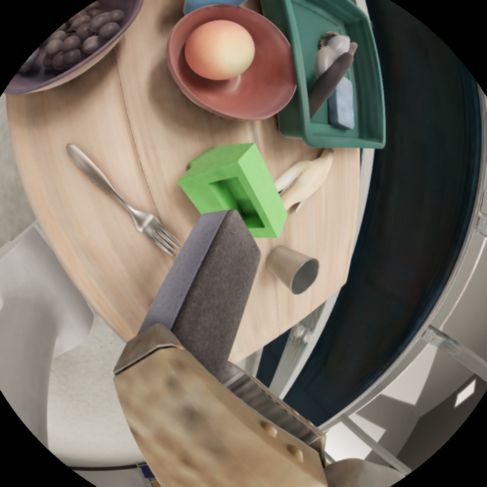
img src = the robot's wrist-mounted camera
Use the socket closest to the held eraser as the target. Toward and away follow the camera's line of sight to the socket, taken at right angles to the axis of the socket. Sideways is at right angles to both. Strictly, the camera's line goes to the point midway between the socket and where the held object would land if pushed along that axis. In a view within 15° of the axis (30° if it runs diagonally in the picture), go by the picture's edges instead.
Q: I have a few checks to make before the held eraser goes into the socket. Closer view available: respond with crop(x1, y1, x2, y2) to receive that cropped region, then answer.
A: crop(40, 110, 300, 370)
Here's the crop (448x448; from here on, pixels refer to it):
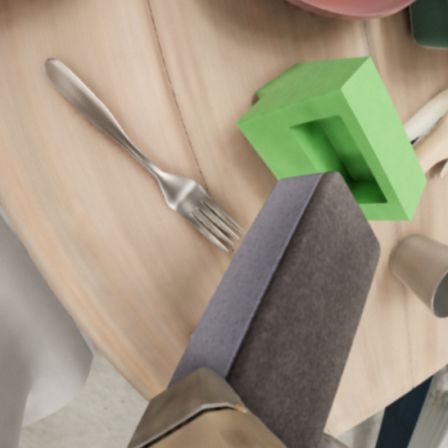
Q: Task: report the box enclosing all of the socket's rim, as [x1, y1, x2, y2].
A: [288, 114, 388, 204]
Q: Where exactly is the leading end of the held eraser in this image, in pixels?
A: (335, 212)
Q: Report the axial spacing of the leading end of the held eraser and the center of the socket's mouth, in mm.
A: 27.5 mm
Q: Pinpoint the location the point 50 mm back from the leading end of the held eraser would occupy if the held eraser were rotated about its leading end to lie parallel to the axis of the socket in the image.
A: (279, 310)
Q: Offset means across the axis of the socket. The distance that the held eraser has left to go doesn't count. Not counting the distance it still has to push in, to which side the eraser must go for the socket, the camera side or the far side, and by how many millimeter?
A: To the far side, 4.3 mm.
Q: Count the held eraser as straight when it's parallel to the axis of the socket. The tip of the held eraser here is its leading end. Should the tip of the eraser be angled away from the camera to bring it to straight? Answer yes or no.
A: no
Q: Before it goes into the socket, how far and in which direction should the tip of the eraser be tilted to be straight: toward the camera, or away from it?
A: 5° toward the camera
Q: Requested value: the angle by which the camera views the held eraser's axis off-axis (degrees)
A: 53°
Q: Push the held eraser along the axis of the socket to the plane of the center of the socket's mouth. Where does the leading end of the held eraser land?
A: (359, 171)
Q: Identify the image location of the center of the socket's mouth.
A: (339, 165)
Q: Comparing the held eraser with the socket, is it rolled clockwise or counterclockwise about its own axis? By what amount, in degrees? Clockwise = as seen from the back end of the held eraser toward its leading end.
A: clockwise, 4°
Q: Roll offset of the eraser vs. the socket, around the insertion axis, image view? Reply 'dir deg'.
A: cw 4
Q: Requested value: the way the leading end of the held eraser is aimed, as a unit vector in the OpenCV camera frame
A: [0.29, -0.77, 0.57]
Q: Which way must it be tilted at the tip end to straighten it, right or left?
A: right
